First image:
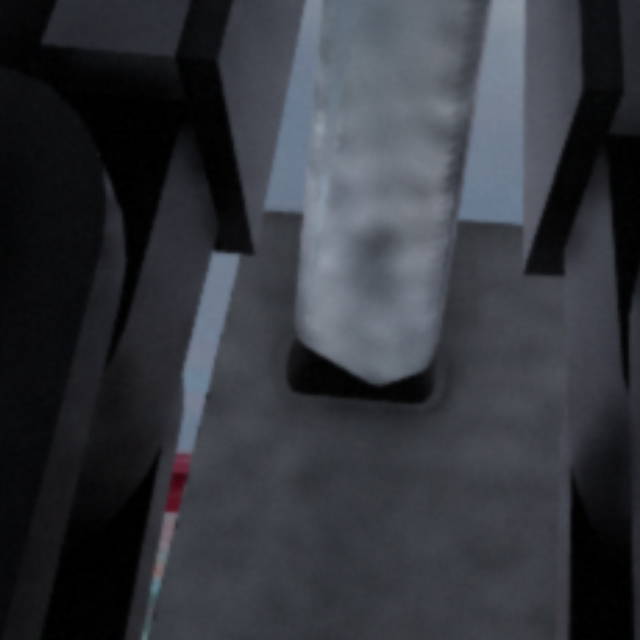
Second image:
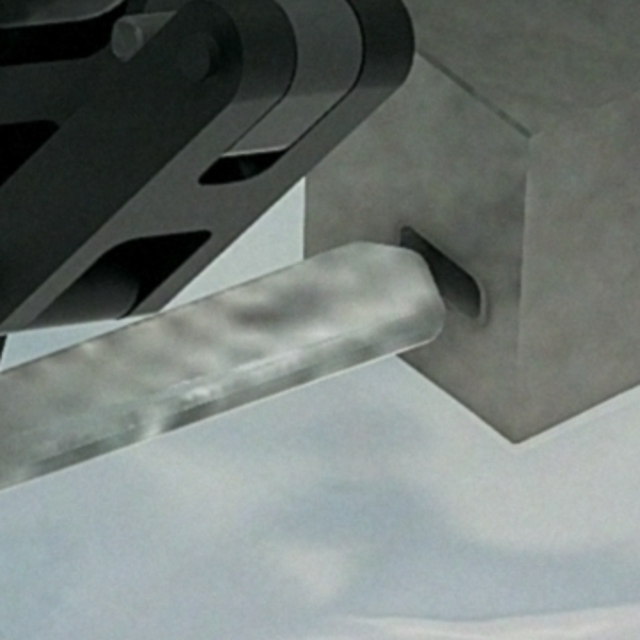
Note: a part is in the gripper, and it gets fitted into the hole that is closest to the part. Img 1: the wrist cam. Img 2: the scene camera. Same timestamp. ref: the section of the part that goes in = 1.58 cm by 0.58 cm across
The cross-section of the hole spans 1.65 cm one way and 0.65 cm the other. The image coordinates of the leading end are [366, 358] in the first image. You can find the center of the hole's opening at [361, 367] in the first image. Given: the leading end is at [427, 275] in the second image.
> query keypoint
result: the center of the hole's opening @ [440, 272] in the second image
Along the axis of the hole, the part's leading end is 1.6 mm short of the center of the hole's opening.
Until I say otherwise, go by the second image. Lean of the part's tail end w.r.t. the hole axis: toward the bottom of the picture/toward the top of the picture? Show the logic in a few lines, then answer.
Leading end at [427, 275]
50 mm back along its center line: [101, 395]
If it were straight, that would be at [98, 418]
The difference has a component of 19.3 px toward the top of the picture
At about 8.29 px/mm, that's 19.3 / 8.29 = 2.3 mm
Its tail end leans asin(2.3 / 50) = 3° that way, so its leading end points toward the bottom of the picture
=> up
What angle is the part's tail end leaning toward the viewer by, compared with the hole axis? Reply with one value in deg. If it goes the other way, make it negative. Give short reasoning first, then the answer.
If it were straight, the part would be seen about 60° from end-on
It's seen about 57° from end-on
Its tail end leans 60 - 57 = 3° toward the viewer, so its leading end points away from the viewer
=> 3
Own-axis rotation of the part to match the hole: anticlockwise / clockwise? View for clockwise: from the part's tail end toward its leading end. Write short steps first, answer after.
Across its leading end, its midline runs from [409, 253] to [446, 298]
Matched to the hole, that would run from [408, 259] to [447, 291]
So it's rolled about 15° clockwise
=> anticlockwise
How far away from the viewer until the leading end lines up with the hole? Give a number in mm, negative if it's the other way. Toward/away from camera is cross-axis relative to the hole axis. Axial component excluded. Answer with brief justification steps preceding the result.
The second image: leading end at [427, 275], hole at [440, 272]
The first image: leading end at [366, 358], hole at [361, 367]
Let g be the gap along the axis, d the offset away from the second image's camera, and s the offset downward in the second image
s ≈ -0.2 mm
In the second image it looks 1.6 mm out along the axis: 0.86 g + 0.5 d = 1.6
In the first image it looks 0.4 mm across the axis (right is positive): 0.72 d - 0.69 s = 0.4
Solving: g = 1.6 mm, d = 0.4 mm
=> -0.4
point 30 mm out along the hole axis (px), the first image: [384, 183]
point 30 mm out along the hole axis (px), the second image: [245, 356]
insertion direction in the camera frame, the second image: [0.79, -0.36, 0.49]
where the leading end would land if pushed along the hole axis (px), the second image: [438, 271]
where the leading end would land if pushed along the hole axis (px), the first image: [365, 367]
